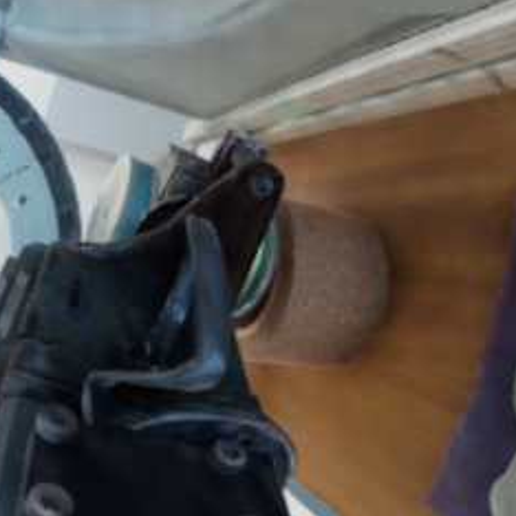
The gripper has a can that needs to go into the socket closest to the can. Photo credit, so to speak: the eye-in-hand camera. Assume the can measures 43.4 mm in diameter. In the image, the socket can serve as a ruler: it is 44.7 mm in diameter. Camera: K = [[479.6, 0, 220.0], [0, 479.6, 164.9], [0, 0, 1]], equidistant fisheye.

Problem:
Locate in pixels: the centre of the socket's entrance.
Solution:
(246, 274)
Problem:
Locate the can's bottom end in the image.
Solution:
(244, 261)
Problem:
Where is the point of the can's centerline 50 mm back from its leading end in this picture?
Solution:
(123, 220)
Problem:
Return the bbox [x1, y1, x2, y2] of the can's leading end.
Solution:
[215, 208, 279, 316]
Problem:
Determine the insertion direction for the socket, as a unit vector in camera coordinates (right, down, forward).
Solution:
[0.90, 0.26, 0.36]
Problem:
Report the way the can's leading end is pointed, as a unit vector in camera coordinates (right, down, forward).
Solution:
[0.85, 0.36, 0.39]
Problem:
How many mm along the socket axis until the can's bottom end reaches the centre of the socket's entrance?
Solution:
6.0 mm
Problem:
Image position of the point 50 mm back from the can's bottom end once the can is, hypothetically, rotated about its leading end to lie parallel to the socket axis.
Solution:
(118, 233)
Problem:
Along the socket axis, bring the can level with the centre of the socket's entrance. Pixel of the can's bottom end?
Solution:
(258, 264)
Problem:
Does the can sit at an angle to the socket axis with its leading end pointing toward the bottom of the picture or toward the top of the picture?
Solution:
down
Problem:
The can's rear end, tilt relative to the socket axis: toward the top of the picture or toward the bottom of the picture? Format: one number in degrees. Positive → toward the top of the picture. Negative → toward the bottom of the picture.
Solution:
+5
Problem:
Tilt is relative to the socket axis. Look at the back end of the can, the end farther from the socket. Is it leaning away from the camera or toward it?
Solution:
Toward it
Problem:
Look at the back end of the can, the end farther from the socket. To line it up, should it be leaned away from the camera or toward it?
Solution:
Away
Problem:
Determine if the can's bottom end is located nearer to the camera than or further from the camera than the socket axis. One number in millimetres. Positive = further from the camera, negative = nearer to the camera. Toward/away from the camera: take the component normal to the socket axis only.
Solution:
-8.4
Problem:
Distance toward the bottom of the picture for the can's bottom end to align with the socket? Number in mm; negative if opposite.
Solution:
+4.8
